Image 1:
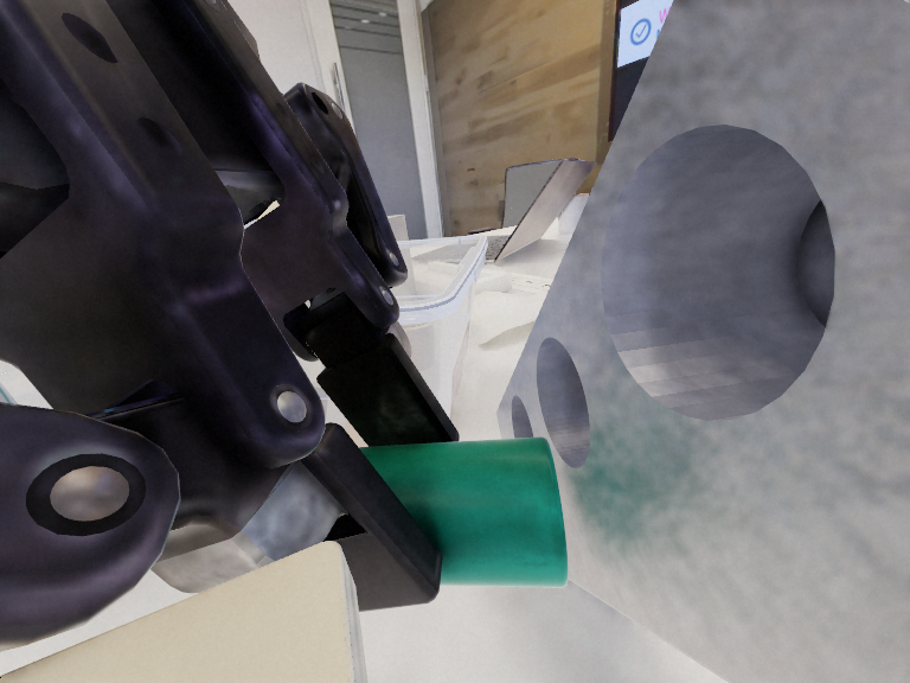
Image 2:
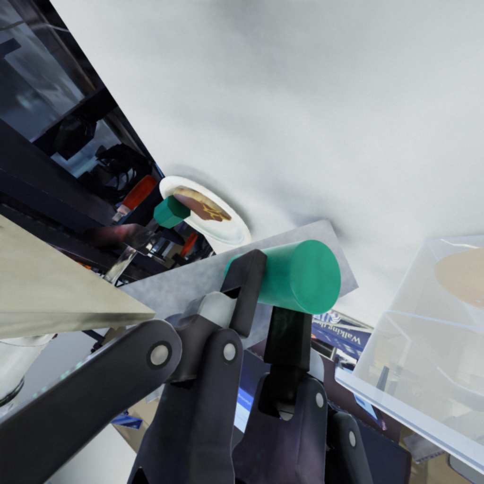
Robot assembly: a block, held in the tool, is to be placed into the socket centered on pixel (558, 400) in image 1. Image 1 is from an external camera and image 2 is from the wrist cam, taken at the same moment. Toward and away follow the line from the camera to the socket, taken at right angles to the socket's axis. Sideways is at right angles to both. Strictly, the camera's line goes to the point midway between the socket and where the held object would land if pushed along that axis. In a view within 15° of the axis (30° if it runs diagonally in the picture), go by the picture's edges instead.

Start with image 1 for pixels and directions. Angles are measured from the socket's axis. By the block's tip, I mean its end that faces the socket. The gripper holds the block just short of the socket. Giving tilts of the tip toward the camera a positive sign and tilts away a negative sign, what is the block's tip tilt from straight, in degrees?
+11°

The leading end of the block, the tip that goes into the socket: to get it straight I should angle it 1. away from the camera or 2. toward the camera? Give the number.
1

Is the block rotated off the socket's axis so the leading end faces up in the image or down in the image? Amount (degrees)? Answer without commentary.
down, 6°

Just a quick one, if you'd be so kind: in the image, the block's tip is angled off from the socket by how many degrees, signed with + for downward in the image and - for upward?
+6°
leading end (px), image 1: [555, 505]
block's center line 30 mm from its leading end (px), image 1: [425, 508]
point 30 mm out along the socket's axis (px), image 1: [437, 419]
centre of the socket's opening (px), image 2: [248, 308]
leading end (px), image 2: [243, 275]
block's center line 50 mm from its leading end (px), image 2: [298, 276]
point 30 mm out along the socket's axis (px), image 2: [265, 314]
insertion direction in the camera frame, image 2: [-0.27, 0.23, 0.93]
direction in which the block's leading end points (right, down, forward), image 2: [-0.48, 0.16, 0.86]
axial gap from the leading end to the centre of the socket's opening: 6.5 mm
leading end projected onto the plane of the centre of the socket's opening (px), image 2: [241, 276]
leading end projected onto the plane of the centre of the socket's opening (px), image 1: [583, 500]

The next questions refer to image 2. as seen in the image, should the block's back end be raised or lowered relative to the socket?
it should be raised.

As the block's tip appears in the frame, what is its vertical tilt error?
Tip tilted up
